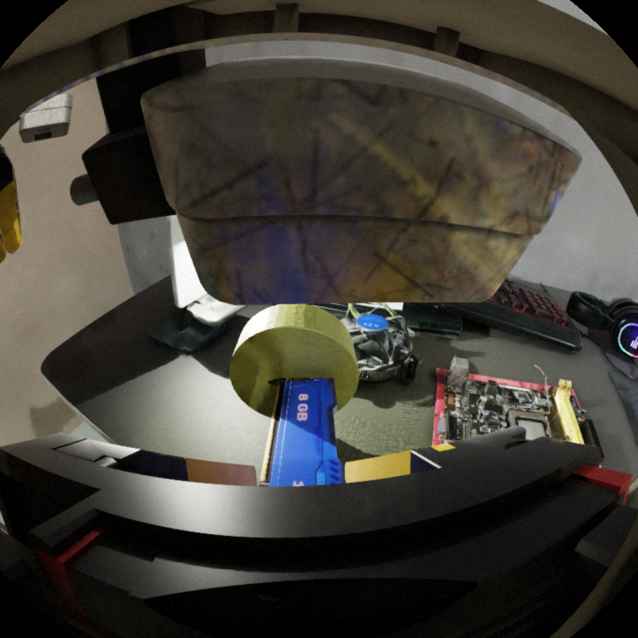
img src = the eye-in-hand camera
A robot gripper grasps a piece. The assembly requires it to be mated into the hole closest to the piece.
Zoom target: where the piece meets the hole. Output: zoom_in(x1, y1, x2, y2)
zoom_in(170, 320, 410, 560)
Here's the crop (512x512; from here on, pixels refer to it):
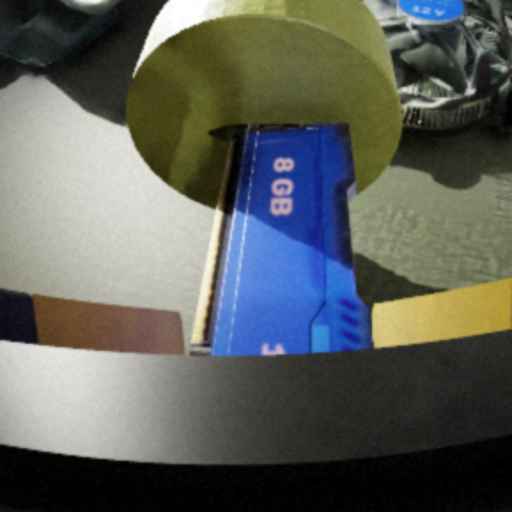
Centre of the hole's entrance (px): (262, 133)
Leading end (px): (290, 129)
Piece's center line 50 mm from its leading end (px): (284, 248)
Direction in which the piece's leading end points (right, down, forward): [-0.01, -0.33, 0.95]
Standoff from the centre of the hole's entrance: 6.0 mm
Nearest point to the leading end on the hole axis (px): (261, 147)
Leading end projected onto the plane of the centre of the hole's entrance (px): (290, 115)
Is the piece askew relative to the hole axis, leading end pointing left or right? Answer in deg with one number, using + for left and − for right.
-1
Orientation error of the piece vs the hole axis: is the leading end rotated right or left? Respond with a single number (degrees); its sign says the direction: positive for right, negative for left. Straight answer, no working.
1
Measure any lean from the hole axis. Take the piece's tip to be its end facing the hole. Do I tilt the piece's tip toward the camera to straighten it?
Yes.
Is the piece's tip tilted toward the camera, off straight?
No.
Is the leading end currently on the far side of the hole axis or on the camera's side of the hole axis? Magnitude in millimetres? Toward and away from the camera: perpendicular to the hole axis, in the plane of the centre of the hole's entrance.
Camera's side, 7.8 mm
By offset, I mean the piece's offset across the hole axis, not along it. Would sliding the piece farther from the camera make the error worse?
No
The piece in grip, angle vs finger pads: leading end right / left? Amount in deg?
Right, 4 degrees
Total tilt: 12 degrees
